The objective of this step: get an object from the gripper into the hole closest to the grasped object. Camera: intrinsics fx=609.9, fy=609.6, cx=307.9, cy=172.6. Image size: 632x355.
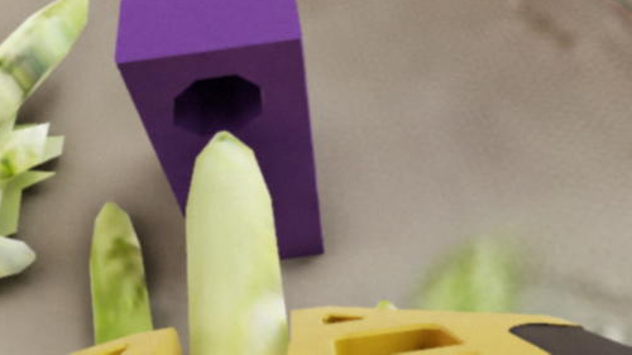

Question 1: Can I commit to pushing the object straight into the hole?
Not yet. Tilt the object's tail end 7 degrees nearer to the camera, pivoting on its leading end. Shift the object 5 mm further from the camera. Then push it straight in.
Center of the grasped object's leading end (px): (222,133)
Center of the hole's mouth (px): (217,107)
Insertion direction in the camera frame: [-0.12, -0.79, 0.60]
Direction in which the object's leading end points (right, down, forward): [-0.13, -0.86, 0.50]
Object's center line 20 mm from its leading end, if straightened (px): (226,239)
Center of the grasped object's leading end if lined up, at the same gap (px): (219,154)
